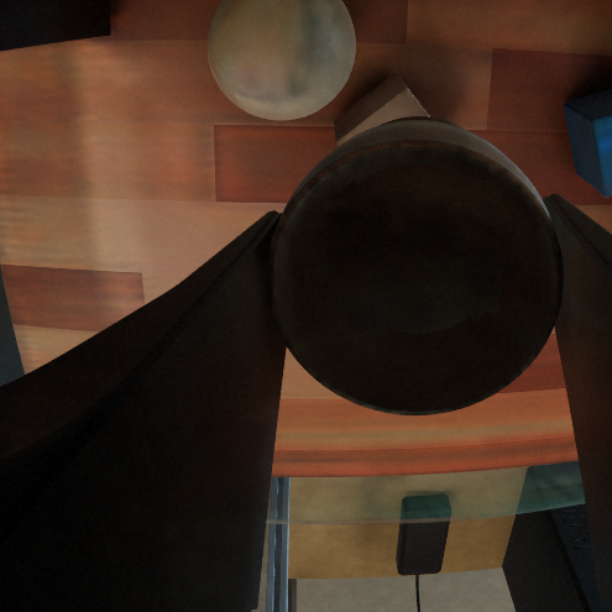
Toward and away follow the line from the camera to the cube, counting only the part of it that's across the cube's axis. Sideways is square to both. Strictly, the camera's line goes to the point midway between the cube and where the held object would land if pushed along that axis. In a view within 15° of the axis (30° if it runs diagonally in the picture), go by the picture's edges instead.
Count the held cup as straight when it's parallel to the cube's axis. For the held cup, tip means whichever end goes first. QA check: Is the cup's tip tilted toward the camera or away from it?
The tip is tilted 9° away from the camera.
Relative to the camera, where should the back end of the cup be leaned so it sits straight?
Away from the camera
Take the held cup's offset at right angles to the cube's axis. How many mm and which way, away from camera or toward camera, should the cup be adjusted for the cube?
2 mm away from the camera.
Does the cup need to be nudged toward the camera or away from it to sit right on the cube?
Away from it
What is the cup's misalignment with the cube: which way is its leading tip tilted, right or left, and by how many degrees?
Right, 6 degrees
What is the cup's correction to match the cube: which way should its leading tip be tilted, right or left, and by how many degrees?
Left, 6 degrees
